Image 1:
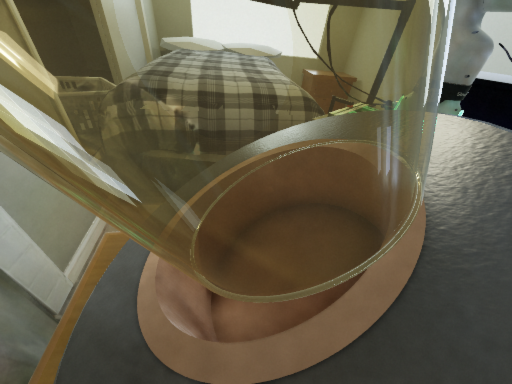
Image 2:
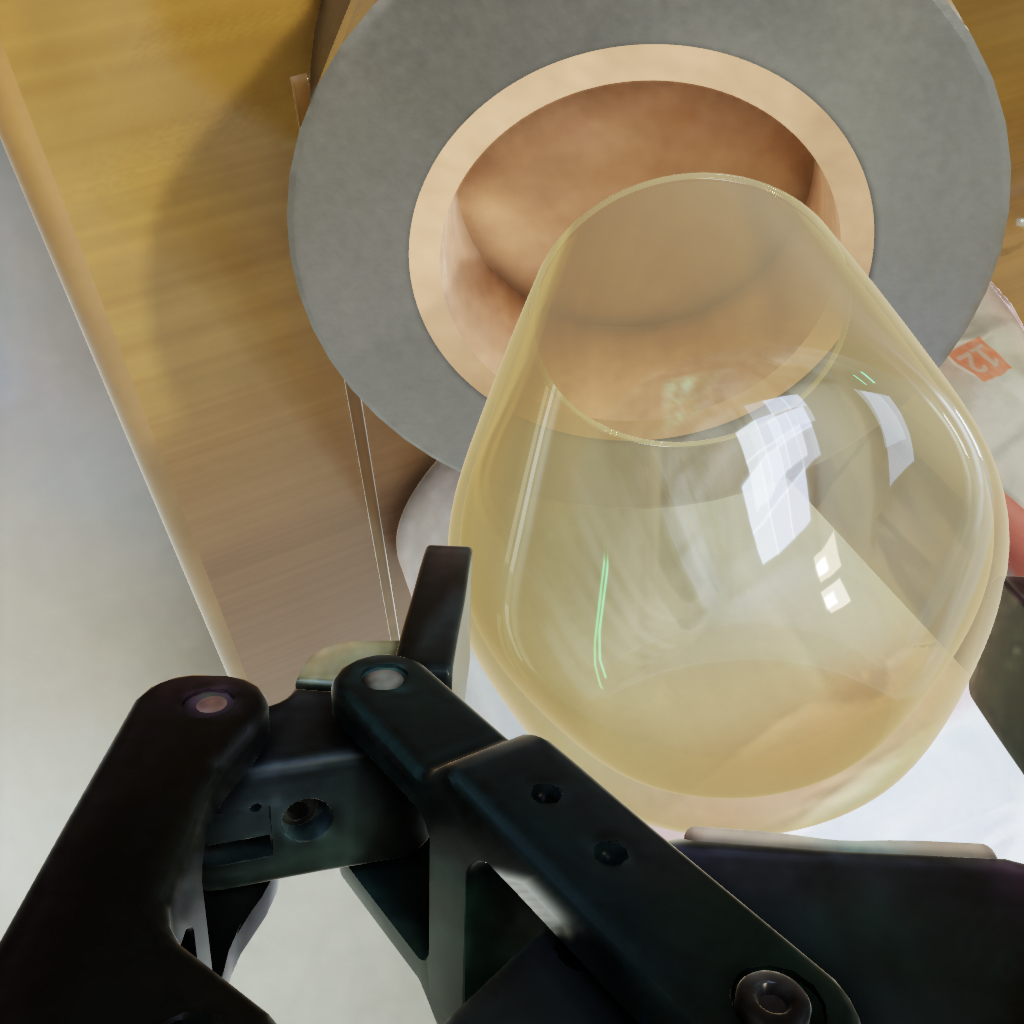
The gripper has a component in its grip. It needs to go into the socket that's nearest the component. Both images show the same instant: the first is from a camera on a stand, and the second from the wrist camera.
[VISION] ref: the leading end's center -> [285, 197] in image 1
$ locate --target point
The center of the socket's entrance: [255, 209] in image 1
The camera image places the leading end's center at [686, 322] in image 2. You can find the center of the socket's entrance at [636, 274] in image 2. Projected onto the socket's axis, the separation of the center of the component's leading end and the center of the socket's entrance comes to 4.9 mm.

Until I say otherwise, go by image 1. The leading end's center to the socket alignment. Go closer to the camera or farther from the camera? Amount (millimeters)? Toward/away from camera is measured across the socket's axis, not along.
9.2 mm farther

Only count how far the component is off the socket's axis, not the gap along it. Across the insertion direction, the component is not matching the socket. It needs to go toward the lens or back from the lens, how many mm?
Back from the lens, 9.2 mm.

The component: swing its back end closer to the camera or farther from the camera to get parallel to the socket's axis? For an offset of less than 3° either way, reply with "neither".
Closer

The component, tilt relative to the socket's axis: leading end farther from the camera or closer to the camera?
Closer

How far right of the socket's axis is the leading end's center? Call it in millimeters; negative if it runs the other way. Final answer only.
10.9
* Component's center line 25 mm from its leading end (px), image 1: [250, 124]
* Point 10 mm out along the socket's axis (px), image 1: [243, 188]
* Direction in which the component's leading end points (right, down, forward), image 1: [0.44, 0.79, 0.44]
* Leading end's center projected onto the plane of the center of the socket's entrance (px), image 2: [685, 308]
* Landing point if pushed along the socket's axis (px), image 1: [290, 207]
